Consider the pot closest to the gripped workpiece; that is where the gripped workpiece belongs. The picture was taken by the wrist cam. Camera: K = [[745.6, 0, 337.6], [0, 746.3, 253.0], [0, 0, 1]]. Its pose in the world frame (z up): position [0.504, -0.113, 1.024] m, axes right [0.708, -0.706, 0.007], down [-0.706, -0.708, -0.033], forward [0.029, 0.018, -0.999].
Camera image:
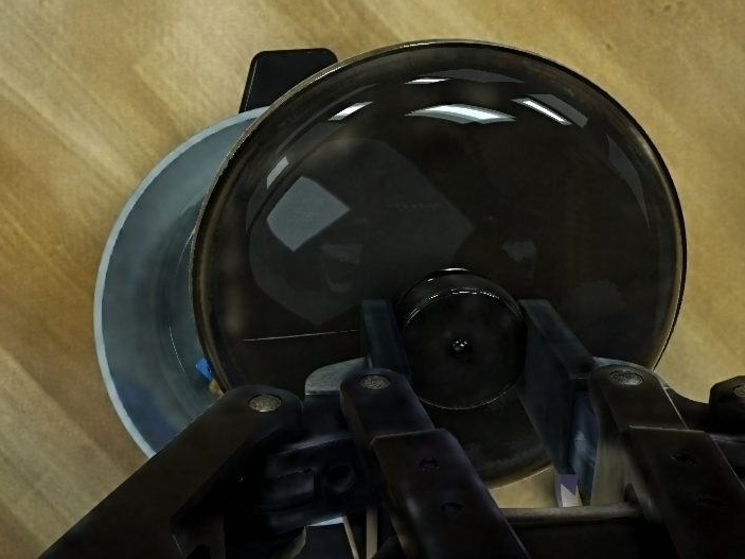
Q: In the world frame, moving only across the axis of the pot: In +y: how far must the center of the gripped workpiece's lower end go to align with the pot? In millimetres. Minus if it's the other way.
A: 19.1
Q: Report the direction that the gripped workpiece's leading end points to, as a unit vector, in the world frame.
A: [0.26, 0.30, -0.92]
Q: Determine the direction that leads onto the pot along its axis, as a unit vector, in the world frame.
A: [0.00, 0.00, -1.00]
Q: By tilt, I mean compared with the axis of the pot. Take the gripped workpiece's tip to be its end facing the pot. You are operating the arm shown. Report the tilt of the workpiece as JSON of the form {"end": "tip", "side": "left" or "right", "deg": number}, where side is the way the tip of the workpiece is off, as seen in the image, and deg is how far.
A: {"end": "tip", "side": "left", "deg": 2}
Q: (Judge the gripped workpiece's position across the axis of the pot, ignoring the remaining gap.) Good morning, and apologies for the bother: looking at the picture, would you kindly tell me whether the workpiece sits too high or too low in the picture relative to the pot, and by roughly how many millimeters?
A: Too high, by 7.3 mm
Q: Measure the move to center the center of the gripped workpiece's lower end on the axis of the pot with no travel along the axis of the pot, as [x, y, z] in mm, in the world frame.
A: [-29.5, 19.1, 0.0]
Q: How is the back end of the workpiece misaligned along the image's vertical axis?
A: Tilted down
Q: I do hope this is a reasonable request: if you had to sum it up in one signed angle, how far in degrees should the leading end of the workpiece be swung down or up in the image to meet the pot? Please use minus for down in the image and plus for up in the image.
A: -23°
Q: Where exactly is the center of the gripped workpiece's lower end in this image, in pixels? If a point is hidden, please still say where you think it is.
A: (436, 289)
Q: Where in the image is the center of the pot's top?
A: (305, 313)
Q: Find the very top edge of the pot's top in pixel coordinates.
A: (306, 100)
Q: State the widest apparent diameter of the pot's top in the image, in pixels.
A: 428
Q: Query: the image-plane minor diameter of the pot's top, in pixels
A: 420
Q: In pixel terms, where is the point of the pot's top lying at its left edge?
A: (91, 313)
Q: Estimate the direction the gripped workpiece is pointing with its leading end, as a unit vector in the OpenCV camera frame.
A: [-0.03, -0.37, 0.93]
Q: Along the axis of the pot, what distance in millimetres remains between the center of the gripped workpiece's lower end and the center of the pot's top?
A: Can't tell exactly from nearly end-on: roughly 11 to 34 mm. A side view would help.
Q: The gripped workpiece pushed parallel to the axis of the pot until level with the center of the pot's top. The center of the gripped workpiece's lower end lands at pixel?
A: (422, 288)
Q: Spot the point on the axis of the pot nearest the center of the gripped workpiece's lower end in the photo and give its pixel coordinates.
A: (301, 318)
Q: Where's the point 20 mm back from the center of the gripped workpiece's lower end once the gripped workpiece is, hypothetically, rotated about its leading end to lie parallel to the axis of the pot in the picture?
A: (448, 290)
